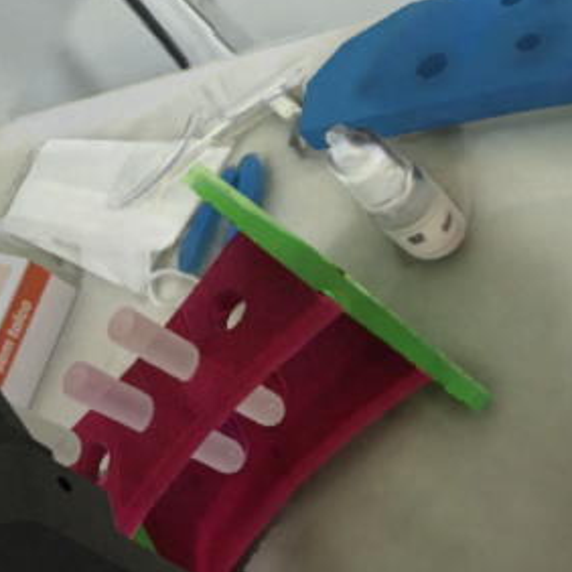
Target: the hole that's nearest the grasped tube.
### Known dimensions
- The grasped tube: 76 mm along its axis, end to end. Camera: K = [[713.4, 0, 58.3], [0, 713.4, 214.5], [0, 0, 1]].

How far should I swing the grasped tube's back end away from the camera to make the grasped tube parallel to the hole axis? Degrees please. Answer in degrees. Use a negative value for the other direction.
-1
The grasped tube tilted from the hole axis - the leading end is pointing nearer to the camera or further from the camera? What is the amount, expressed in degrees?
Nearer, 1°
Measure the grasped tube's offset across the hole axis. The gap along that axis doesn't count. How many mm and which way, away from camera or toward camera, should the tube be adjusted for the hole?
3 mm away from the camera.
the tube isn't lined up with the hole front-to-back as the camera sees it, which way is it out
forward, toward the camera
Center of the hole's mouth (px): [92, 461]
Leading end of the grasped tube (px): [75, 453]
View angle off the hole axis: 49°
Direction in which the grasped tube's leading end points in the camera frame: [0.72, 0.49, 0.48]
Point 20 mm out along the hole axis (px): [45, 440]
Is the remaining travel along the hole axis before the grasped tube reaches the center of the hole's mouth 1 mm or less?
No
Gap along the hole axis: 10 mm
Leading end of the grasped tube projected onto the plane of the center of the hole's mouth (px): [99, 463]
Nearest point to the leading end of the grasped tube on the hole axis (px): [69, 451]
